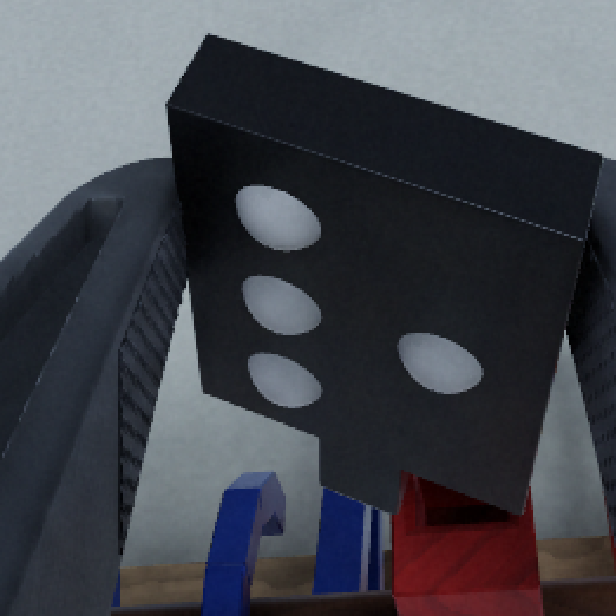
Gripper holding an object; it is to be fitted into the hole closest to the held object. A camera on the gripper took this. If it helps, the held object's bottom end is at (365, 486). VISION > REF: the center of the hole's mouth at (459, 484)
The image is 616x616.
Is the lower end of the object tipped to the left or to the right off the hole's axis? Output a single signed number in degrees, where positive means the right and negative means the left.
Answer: -8
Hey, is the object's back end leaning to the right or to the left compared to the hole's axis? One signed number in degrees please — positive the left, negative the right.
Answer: -8
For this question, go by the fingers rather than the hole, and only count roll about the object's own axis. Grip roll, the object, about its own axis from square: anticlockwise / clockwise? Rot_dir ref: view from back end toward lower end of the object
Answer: clockwise
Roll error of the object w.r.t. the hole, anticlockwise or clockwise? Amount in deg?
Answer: clockwise, 20°
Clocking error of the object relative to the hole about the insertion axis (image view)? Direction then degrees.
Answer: CW 20 deg
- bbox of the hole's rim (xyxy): [408, 442, 513, 528]
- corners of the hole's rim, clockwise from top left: (408, 449), (506, 442), (513, 521), (410, 528)
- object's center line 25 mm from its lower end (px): (371, 358)
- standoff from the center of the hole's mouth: 4.2 mm
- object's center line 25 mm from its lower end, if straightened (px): (329, 364)
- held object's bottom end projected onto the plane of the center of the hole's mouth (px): (370, 503)
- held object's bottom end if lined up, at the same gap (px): (456, 467)
